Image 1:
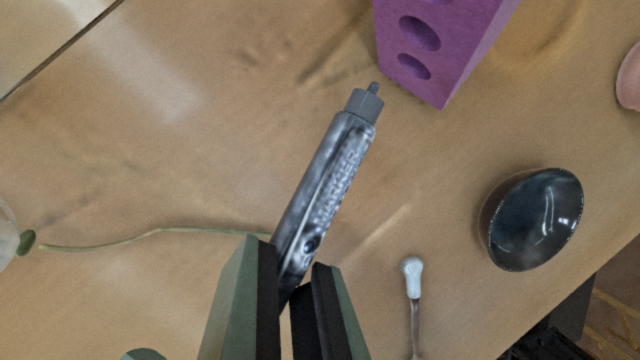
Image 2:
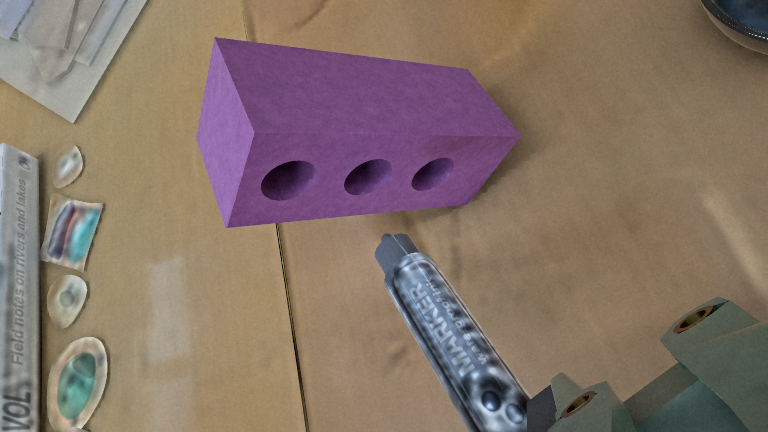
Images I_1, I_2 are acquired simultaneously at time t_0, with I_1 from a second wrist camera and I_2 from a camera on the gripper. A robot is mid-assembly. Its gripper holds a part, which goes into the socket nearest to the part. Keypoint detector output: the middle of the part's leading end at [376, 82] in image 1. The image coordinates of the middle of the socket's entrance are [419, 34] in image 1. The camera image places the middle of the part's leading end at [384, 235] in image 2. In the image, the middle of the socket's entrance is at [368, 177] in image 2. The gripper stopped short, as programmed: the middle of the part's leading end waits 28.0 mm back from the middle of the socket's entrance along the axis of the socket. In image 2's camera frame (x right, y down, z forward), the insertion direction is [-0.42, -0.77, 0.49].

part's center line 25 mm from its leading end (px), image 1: [349, 135]
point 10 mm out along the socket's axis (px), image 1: [404, 53]
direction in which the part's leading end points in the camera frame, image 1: [0.45, -0.89, 0.03]
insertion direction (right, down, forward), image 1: [0.60, -0.80, -0.09]
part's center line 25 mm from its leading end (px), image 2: [416, 284]
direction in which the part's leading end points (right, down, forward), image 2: [-0.43, -0.64, 0.64]
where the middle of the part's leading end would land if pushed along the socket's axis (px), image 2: [354, 179]
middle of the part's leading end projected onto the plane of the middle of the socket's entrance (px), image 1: [418, 25]
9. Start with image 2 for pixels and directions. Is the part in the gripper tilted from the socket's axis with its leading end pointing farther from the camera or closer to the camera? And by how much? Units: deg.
11 degrees farther
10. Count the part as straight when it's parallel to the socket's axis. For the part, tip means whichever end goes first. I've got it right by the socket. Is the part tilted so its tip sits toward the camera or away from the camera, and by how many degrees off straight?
Tip away from the camera, 11°
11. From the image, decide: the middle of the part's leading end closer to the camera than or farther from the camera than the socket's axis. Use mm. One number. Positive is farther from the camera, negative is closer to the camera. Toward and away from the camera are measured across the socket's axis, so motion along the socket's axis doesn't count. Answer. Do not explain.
-3.3
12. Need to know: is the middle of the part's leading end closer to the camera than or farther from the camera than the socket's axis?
closer
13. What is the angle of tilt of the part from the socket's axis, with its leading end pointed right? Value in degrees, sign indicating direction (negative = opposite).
-4
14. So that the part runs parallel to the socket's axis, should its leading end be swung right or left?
right
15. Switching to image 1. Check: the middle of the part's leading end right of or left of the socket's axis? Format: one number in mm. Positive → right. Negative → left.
-2.3
